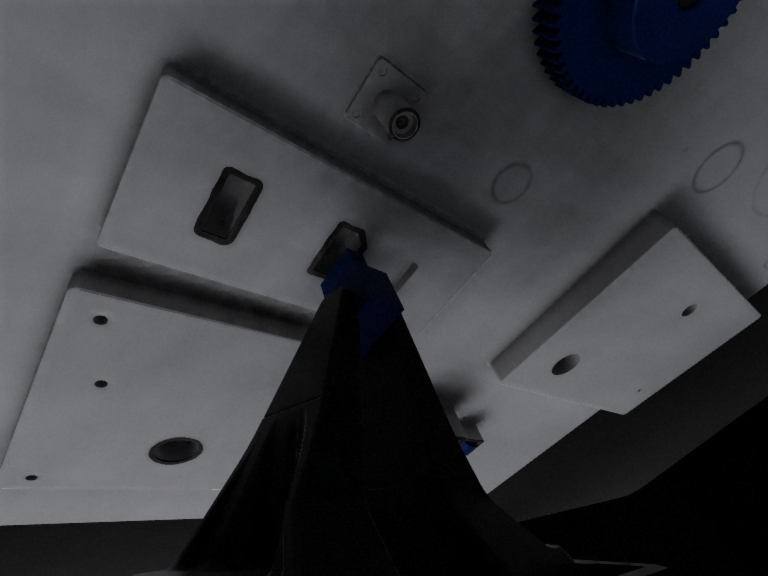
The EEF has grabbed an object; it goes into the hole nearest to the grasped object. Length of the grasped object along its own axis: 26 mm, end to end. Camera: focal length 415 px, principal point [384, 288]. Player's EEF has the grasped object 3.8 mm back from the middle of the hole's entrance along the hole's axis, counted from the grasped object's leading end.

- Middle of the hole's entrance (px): [340, 254]
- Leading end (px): [343, 270]
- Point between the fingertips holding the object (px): [355, 300]
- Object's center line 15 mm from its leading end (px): [355, 301]
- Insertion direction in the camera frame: [-0.29, -0.65, 0.71]
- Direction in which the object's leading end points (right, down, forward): [-0.31, -0.65, 0.70]
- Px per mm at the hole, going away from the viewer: 2.4
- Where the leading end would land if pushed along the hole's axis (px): [341, 263]

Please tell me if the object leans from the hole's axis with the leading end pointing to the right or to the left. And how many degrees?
1° left

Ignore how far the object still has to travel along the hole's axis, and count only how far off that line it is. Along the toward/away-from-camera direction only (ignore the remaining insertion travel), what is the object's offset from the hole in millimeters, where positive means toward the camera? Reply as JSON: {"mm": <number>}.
{"mm": -4}
